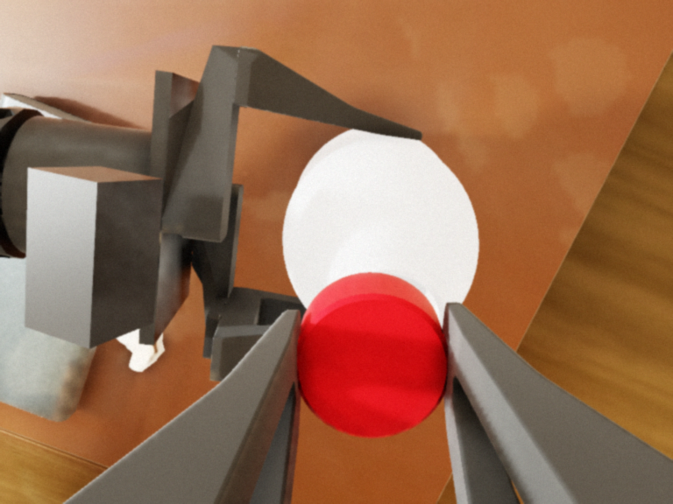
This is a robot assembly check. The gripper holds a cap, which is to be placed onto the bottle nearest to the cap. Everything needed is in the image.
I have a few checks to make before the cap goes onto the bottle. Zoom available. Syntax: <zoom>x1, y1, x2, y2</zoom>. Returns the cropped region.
<zoom>240, 190, 520, 470</zoom>
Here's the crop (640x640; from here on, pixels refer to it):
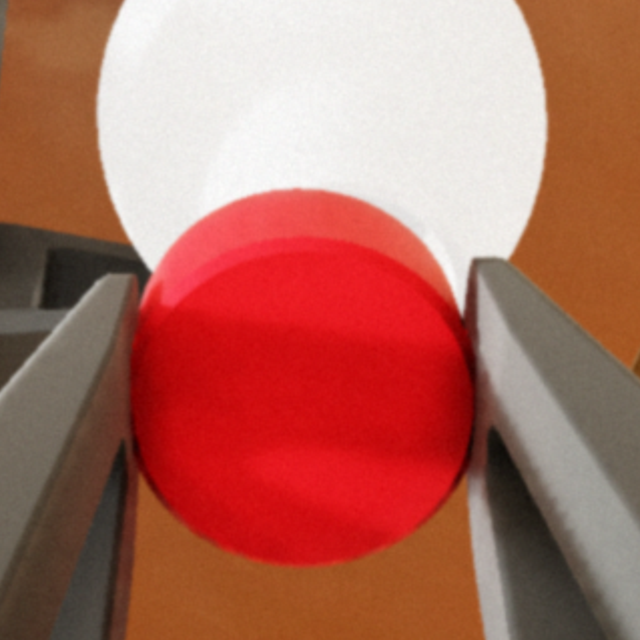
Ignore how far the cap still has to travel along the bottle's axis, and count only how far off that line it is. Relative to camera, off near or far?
Far
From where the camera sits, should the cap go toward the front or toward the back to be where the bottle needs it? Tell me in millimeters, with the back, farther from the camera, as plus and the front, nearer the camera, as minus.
-1.6 mm
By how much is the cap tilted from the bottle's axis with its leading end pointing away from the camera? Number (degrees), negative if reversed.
-1
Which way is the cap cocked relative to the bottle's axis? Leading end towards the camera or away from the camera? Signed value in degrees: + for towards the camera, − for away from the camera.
+1
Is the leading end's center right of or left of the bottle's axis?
left
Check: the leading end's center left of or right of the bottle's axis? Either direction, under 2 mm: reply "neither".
left
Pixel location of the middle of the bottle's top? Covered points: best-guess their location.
(346, 299)
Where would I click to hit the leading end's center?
(297, 342)
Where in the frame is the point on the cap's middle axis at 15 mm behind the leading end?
(302, 410)
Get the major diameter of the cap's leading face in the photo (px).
324 px
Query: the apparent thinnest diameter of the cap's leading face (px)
300 px
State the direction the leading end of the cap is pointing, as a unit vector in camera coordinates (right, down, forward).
[0.03, -0.23, 0.97]
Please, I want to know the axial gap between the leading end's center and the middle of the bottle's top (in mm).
6.3 mm
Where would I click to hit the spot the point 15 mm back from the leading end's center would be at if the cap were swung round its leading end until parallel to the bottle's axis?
(300, 407)
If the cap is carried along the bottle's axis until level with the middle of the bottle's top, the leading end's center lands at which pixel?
(296, 319)
